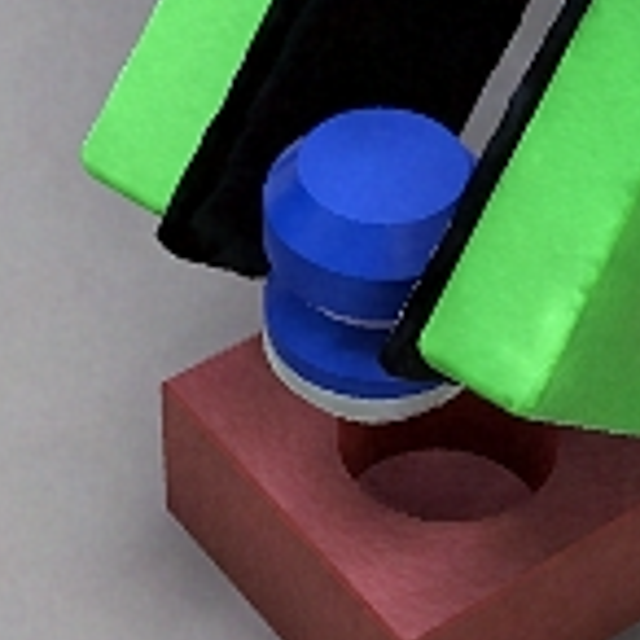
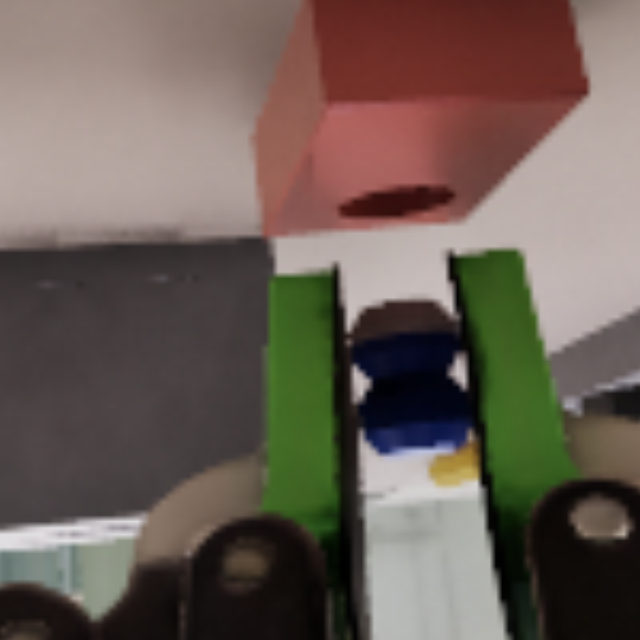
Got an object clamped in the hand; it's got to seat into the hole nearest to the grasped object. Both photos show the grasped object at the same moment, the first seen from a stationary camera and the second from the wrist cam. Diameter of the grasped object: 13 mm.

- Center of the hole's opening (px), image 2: [396, 203]
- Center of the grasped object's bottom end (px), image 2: [399, 306]
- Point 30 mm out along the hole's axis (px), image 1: [475, 76]
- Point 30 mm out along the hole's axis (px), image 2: [439, 479]
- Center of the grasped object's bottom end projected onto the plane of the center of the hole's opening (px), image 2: [385, 217]
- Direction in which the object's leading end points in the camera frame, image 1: [-0.07, 0.70, 0.71]
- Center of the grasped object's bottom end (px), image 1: [373, 363]
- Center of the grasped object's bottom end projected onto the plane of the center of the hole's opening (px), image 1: [368, 479]
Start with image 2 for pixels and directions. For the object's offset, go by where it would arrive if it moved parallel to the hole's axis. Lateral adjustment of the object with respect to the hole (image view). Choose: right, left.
Right
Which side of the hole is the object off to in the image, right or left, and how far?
Left, 2 mm
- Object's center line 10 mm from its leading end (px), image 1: [379, 243]
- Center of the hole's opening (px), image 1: [448, 435]
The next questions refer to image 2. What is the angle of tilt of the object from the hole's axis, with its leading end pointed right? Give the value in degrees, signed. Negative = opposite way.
0
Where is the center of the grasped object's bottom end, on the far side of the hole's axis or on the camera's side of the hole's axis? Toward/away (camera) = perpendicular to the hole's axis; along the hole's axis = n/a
Far side
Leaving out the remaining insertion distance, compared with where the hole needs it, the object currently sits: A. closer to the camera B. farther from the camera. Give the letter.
B
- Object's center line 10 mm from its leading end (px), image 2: [413, 395]
